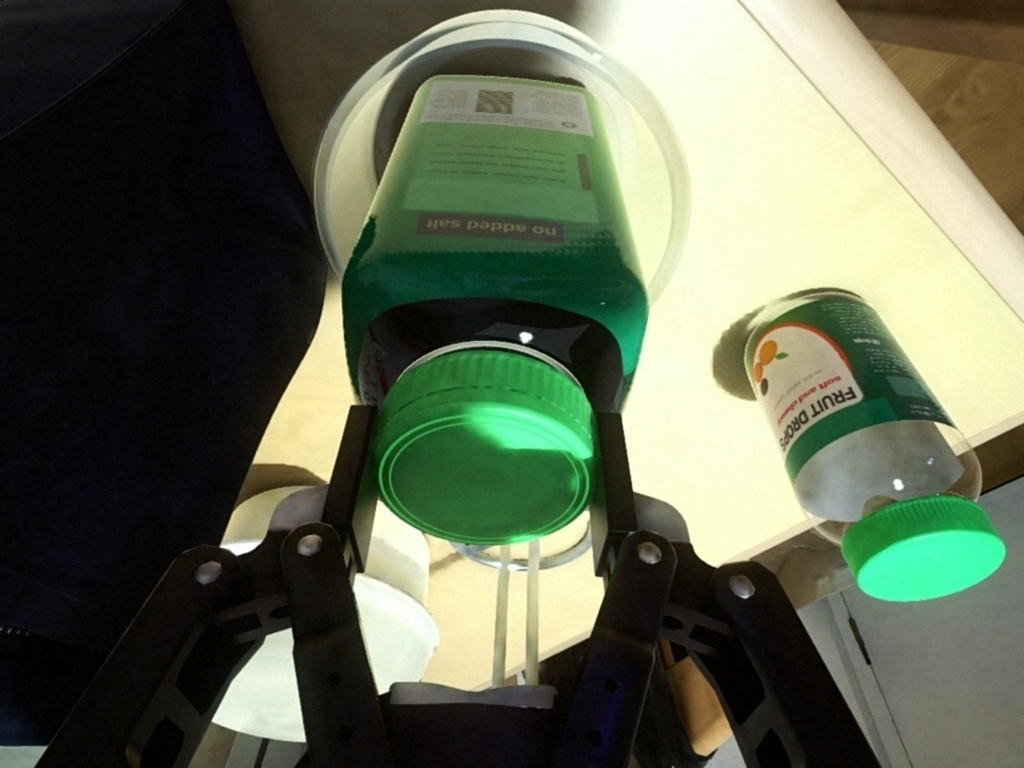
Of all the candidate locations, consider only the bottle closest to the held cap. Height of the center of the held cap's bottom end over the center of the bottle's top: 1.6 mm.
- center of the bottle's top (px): (488, 424)
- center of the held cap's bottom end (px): (487, 431)
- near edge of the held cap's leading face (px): (492, 349)
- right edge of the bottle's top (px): (589, 430)
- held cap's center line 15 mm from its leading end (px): (484, 475)
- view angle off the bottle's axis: 47°
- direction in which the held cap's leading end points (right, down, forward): [0.02, -0.69, 0.73]
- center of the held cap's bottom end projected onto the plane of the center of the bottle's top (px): (488, 427)
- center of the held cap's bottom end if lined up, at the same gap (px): (488, 429)
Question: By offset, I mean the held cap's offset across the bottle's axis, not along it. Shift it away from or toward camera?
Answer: Toward
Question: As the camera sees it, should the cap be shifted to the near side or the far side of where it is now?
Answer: the near side
